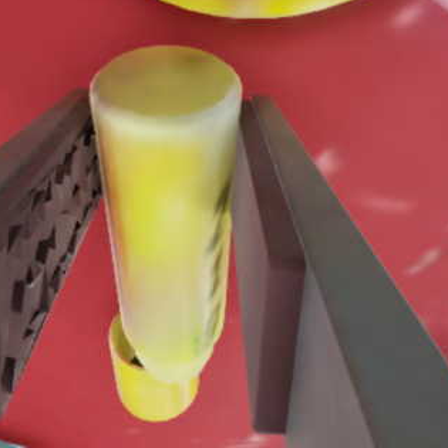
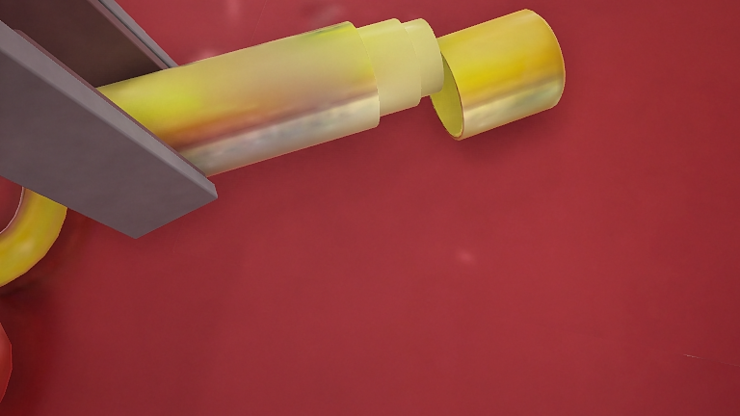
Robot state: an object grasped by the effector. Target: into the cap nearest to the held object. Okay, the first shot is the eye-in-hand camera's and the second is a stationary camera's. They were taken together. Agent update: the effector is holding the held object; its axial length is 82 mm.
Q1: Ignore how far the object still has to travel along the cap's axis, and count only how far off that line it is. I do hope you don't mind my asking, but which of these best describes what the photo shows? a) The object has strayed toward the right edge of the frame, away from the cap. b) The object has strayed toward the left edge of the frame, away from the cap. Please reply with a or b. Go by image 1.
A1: a
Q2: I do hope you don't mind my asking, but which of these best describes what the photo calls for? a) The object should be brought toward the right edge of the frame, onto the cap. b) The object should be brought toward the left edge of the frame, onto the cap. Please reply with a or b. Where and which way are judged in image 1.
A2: b
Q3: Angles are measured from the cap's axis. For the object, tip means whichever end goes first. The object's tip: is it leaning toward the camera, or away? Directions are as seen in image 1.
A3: away
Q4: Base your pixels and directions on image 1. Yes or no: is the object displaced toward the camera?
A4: Yes
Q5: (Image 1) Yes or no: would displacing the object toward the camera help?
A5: No
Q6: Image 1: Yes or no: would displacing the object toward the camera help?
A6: No
